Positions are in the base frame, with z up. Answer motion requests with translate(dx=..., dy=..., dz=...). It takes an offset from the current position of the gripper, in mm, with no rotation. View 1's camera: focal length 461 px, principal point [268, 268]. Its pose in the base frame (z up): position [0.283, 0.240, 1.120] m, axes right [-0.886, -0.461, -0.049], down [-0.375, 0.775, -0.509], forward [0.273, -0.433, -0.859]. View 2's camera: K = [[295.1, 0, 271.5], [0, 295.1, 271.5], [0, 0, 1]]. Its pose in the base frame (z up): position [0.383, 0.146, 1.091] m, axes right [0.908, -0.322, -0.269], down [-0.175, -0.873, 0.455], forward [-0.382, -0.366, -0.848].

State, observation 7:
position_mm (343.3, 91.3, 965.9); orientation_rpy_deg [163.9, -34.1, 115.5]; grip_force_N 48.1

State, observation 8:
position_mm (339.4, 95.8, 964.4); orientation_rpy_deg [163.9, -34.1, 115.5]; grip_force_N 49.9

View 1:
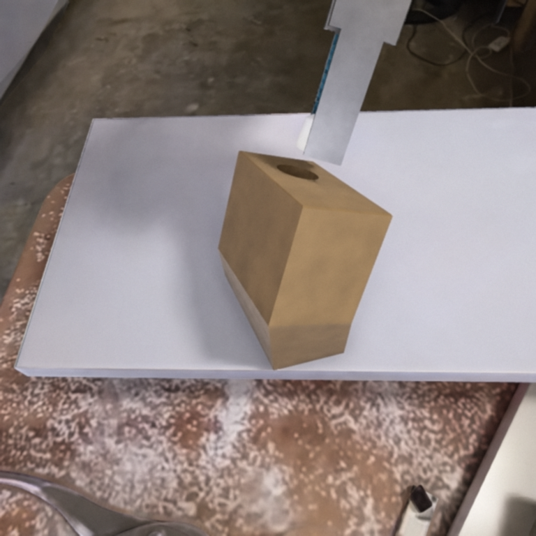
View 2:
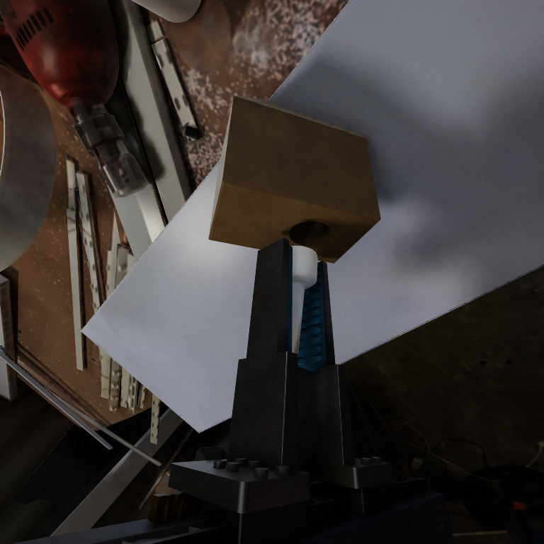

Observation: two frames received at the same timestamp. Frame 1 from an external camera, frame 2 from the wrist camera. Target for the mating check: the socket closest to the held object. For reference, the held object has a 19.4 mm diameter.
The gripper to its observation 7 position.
translate(dx=3.9, dy=-4.5, dz=1.5)
